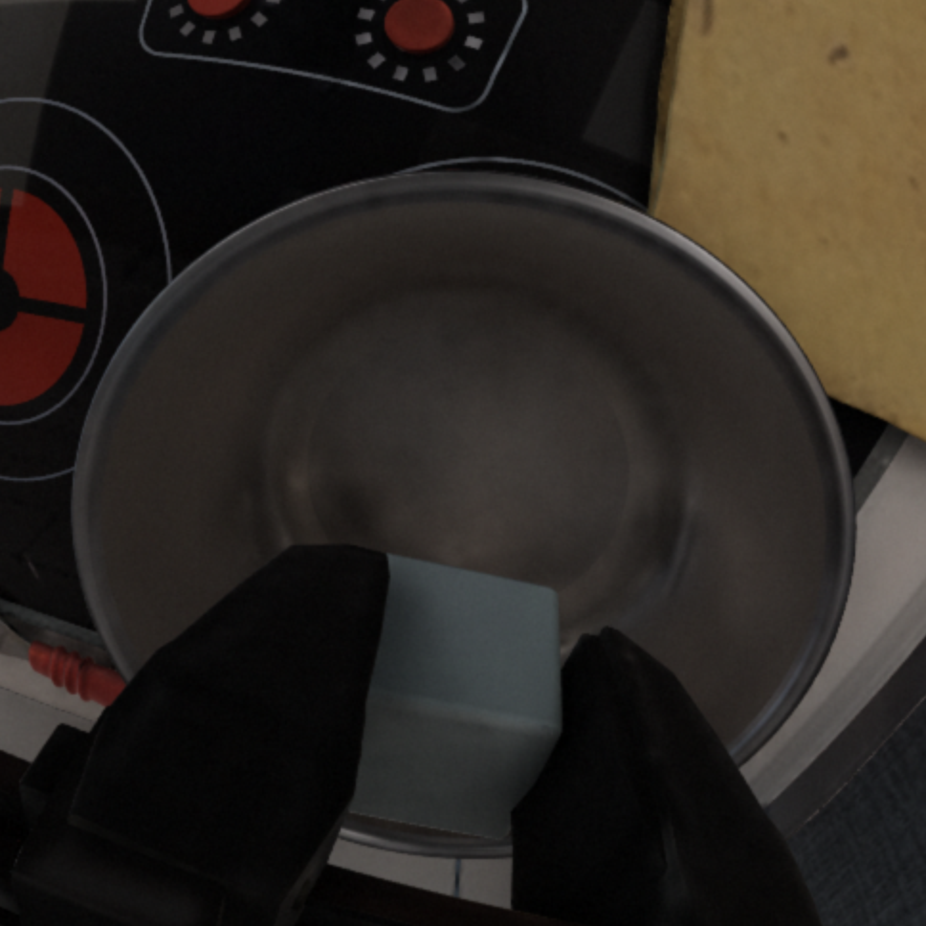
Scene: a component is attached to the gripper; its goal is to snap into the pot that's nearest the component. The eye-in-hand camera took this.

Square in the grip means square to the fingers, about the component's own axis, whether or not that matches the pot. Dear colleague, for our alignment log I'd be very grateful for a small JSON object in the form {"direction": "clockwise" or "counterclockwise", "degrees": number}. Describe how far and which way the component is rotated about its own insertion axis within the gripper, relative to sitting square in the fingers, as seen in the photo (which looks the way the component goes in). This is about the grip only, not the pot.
{"direction": "counterclockwise", "degrees": 9.7}
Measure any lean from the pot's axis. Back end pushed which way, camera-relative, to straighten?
Toward the camera.
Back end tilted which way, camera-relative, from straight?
Away from the camera.
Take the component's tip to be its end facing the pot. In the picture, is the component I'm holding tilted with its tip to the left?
No
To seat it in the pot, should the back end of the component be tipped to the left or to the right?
right
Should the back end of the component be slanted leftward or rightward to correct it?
It should be slanted rightward.
